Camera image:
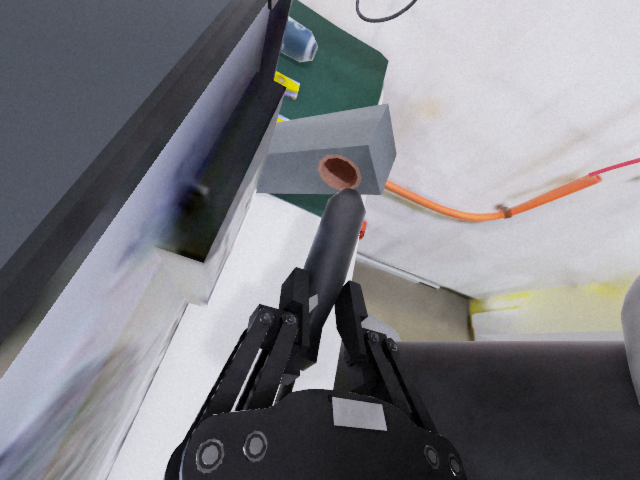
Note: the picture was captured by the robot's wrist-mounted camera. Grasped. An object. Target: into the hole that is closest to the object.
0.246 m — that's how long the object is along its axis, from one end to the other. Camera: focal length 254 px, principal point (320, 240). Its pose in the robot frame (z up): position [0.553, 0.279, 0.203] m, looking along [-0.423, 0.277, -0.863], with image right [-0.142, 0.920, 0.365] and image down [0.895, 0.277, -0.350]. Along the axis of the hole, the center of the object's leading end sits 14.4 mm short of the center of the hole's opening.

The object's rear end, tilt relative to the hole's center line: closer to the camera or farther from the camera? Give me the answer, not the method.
farther
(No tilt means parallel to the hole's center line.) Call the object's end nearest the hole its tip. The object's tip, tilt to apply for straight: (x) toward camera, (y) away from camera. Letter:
y
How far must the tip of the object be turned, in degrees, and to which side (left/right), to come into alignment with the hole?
5 degrees, right
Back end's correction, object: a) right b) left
b
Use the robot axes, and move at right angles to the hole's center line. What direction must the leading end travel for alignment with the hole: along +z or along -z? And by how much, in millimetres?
-z, 4.6 mm
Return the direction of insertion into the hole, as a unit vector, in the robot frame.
[-0.96, 0.27, 0.00]
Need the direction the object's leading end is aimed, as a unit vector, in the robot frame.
[-0.99, 0.17, 0.05]
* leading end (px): (350, 195)
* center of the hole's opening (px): (339, 173)
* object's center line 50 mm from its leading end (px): (325, 270)
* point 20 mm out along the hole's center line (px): (327, 195)
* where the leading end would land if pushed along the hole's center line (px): (357, 179)
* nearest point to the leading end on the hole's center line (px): (331, 189)
